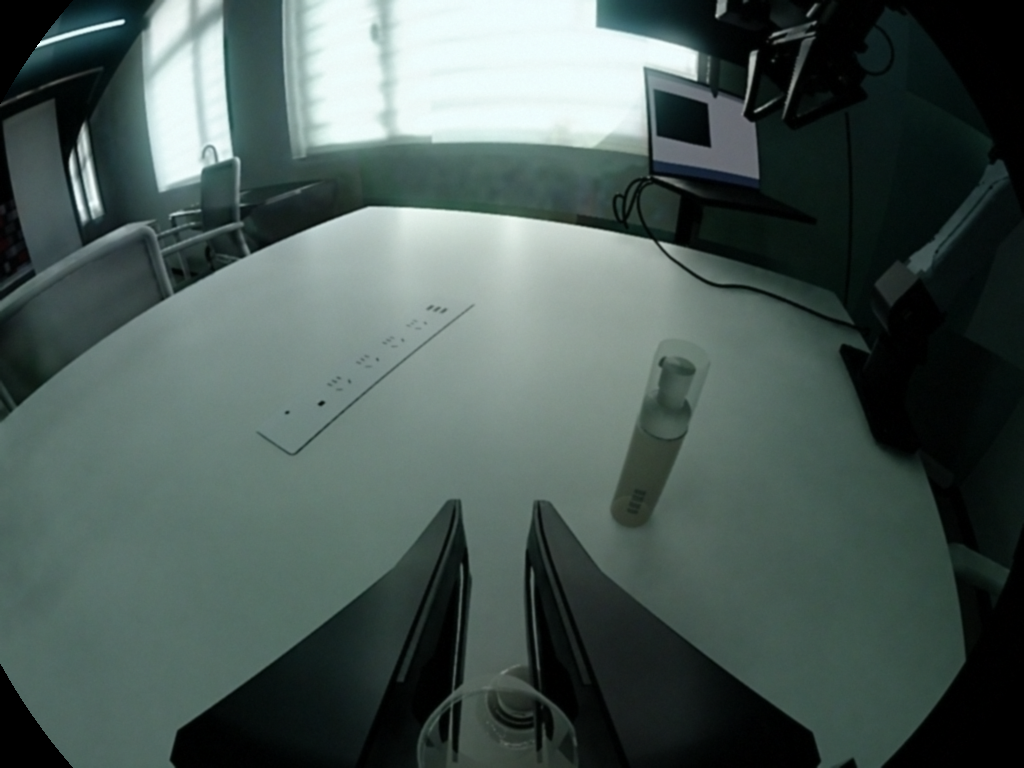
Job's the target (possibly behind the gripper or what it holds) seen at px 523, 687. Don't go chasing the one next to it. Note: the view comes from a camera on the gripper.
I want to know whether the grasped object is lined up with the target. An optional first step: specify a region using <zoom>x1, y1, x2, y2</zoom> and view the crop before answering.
<zoom>430, 578, 620, 768</zoom>
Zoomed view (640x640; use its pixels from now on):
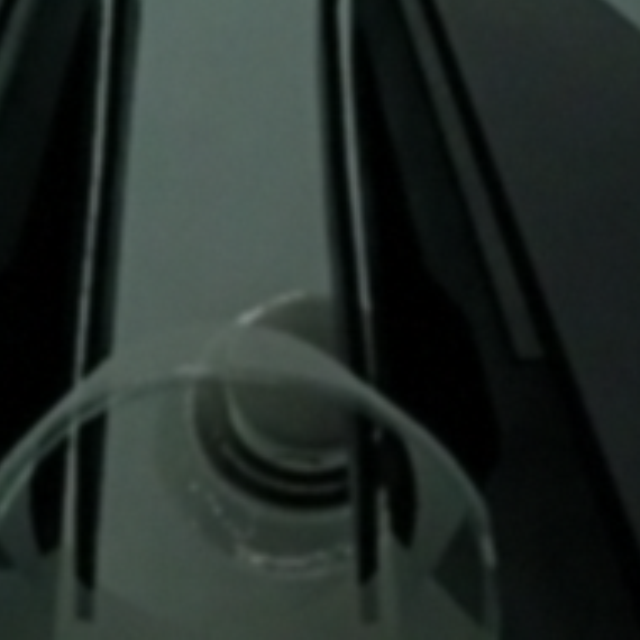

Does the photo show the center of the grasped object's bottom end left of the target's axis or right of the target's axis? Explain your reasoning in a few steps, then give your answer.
Bottom at [220, 476], target at [315, 369]
Gap along the axis ≈ 6.7 mm
Pushed straight on, it lands at [223, 483]
Its miss has a component of 92.3 px left
Scale that way ≈ 13.55 px/mm
Offset = 92.3 / 13.55 = 6.8 mm
=> left

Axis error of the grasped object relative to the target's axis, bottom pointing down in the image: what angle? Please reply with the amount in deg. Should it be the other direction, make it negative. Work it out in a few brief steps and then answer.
Bottom at [220, 476]
30 mm back along its center line: [227, 559]
If it were straight, that would be at [204, 429]
The difference has a component of 129.1 px down in the image
At about 18.13 px/mm, that's 129.1 / 18.13 = 7.1 mm
Its top leans asin(7.1 / 30) = 14° that way, so its bottom points up in the image
=> -14

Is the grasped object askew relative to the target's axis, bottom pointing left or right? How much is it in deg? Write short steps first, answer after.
Bottom at [220, 476]
30 mm back along its center line: [227, 559]
If it were straight, that would be at [204, 429]
The difference has a component of 25.2 px right
At about 20.54 px/mm, that's 25.2 / 20.54 = 1.2 mm
Its top leans asin(1.2 / 30) = 2° that way, so its bottom points left
=> 2° left

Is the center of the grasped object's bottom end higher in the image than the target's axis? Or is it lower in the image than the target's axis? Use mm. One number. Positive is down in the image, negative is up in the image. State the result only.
9.5
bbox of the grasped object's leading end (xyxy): [47, 322, 393, 626]
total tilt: 14°
